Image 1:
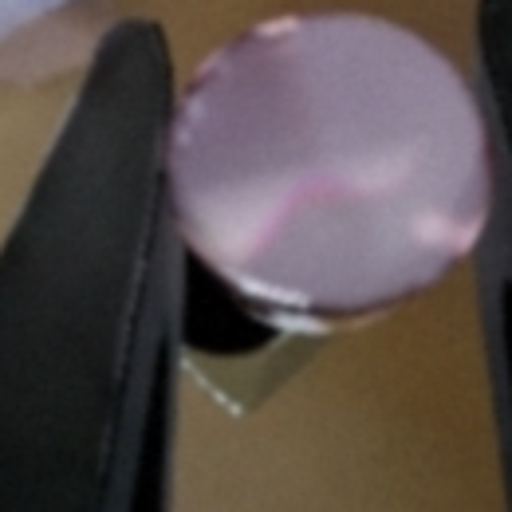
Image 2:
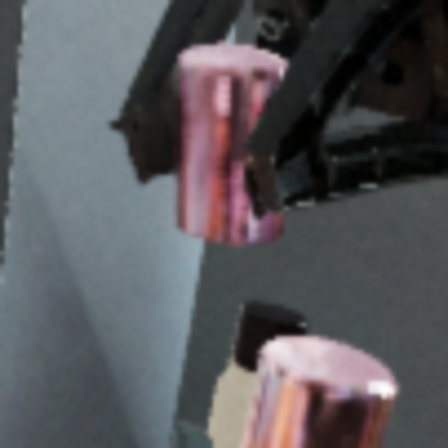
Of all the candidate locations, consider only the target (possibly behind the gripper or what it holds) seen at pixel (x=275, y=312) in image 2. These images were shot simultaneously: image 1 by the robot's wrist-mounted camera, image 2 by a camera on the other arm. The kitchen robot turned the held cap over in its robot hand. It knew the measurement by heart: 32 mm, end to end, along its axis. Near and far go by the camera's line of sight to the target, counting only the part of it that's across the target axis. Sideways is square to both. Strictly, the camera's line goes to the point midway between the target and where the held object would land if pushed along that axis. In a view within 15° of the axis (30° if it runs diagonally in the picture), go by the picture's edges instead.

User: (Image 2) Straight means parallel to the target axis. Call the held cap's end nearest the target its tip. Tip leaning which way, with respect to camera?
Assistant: Away from the camera.
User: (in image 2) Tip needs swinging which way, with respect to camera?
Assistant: Toward the camera.
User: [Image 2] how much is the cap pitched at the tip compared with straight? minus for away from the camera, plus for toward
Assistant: -7°
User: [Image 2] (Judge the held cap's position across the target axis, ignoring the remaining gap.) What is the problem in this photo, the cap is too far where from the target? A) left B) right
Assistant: A
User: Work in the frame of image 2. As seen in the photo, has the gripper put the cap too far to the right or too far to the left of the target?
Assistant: It has put it too far to the left.
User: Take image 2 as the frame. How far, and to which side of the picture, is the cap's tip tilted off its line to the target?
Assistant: 5° to the right
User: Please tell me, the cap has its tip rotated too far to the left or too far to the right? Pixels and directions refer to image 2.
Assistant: Too far to the right.
